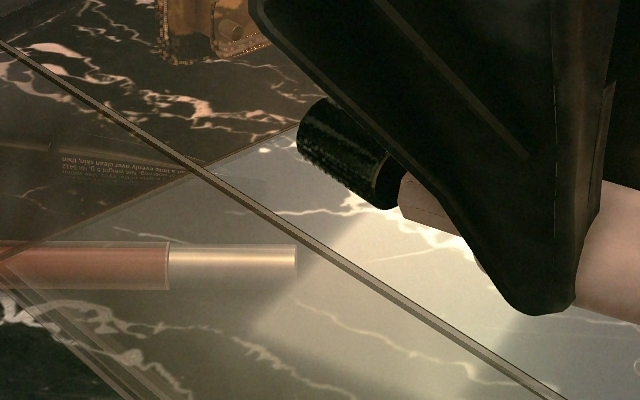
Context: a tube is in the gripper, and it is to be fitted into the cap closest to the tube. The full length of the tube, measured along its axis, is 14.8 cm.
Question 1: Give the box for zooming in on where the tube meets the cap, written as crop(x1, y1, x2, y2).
crop(350, 130, 470, 250)
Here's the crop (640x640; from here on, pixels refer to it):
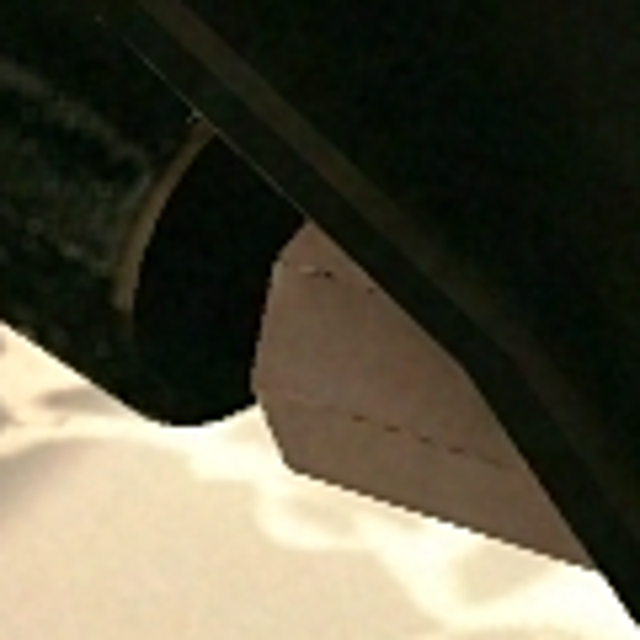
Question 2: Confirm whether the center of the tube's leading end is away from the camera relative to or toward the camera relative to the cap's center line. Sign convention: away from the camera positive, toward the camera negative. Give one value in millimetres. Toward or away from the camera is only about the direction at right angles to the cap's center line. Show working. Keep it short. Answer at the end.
Leading end at [355, 322], cap at [261, 239]
Gap along the axis ≈ 5.0 mm
Pushed straight in, it lands at [266, 268]
Its miss has a component of 19.0 px away from the camera
Scale that way ≈ 13.84 px/mm
Offset = 19.0 / 13.84 = 1.4 mm
Answer: 1.4
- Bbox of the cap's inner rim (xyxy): [132, 75, 386, 399]
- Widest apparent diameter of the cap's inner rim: 362 px
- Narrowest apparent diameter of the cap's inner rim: 200 px
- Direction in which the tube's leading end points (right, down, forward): [-0.73, -0.25, 0.64]
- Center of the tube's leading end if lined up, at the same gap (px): [350, 293]
